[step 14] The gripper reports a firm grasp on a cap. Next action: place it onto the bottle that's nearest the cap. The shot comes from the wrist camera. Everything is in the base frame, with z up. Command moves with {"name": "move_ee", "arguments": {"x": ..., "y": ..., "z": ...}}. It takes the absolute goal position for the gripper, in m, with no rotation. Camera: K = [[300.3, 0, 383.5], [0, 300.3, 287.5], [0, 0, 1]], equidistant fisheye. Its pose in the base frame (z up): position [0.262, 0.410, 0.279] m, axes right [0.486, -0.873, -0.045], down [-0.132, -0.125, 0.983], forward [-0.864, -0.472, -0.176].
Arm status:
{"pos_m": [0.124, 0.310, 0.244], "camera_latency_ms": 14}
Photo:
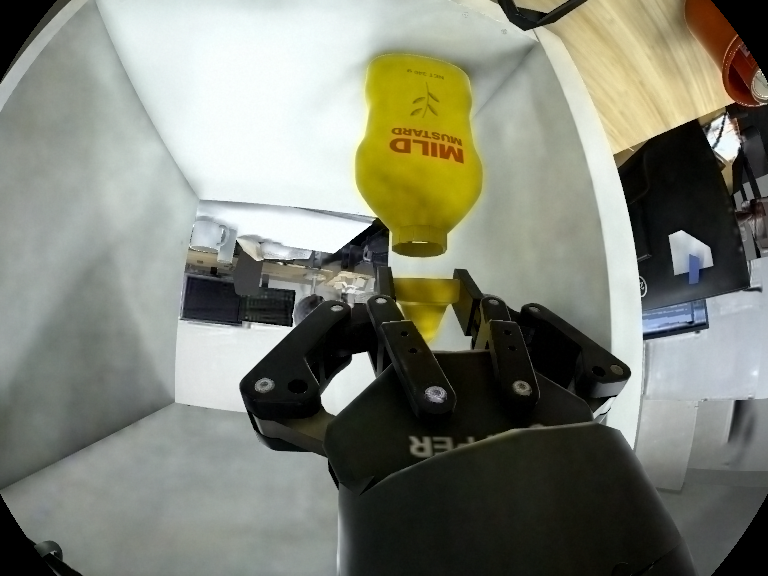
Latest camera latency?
14 ms
